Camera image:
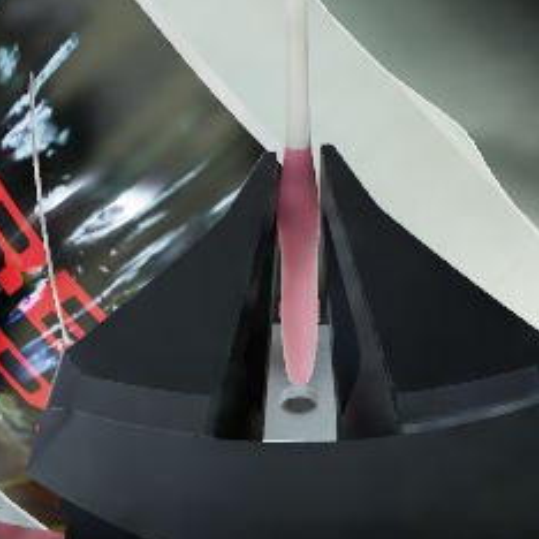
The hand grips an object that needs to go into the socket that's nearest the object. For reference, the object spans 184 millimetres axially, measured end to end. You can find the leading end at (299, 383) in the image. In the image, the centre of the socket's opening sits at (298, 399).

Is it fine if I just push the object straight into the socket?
No. Tilt the object's tail end 3° toward the viewer, pivoting on its leading end. Shift the object 7.0 mm toward the viewer. Then guide it straight in.
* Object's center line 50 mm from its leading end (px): (299, 306)
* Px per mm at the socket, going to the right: 2.7
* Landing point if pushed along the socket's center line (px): (299, 384)
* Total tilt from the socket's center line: 3°
